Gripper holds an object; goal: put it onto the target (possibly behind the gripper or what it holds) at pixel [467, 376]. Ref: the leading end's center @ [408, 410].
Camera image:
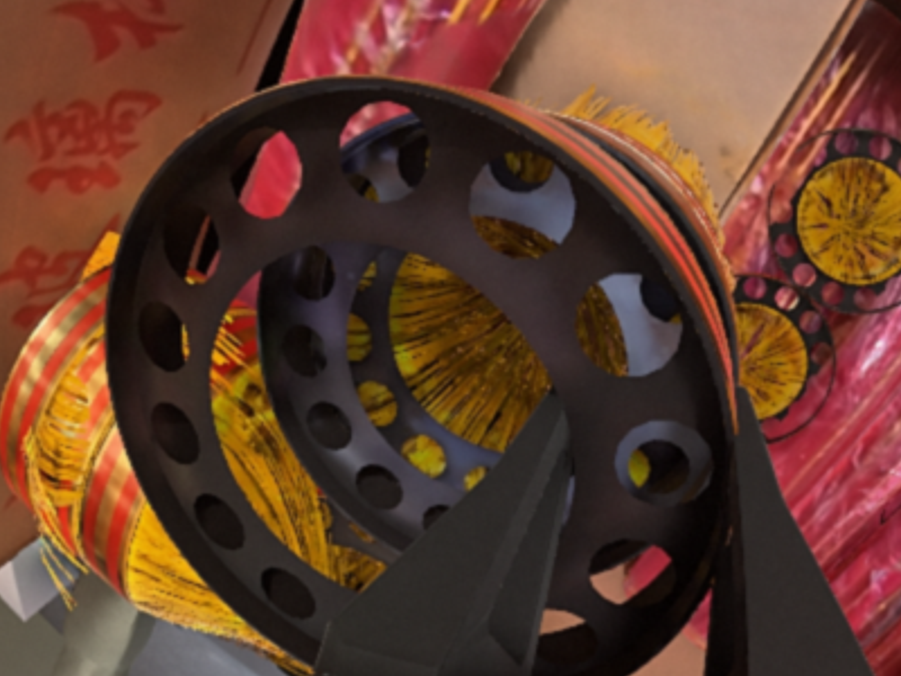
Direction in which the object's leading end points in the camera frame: [0.24, -0.39, 0.89]
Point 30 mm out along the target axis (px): [429, 415]
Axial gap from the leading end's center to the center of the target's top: 34.8 mm
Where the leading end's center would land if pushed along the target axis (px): [455, 366]
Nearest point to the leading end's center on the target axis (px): [422, 423]
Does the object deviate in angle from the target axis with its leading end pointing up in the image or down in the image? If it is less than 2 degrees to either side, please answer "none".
none
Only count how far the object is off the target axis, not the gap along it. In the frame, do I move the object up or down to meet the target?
down
